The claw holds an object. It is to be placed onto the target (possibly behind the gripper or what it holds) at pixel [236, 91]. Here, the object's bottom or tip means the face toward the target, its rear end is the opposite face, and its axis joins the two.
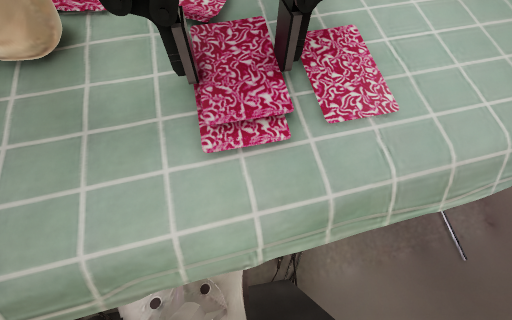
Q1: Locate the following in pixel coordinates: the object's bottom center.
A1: (238, 68)
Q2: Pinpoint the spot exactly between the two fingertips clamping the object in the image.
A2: (238, 66)
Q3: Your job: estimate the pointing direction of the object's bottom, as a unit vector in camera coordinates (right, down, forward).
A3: [-0.04, 0.36, 0.93]
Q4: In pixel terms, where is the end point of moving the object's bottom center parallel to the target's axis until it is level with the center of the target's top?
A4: (238, 74)
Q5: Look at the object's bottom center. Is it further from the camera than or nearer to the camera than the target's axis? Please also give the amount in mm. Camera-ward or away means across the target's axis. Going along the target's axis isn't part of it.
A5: 14.9 mm further
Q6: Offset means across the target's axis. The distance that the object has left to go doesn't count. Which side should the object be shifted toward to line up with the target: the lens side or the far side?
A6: the lens side
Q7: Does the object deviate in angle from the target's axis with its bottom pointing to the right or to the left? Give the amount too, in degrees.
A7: 1° right
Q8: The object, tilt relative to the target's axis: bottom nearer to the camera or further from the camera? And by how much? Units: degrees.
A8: 0°
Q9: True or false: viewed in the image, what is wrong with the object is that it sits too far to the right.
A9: True
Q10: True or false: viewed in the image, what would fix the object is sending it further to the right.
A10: False
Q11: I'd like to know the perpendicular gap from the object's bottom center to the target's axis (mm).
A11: 15.1
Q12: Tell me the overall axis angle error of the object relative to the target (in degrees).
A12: 1
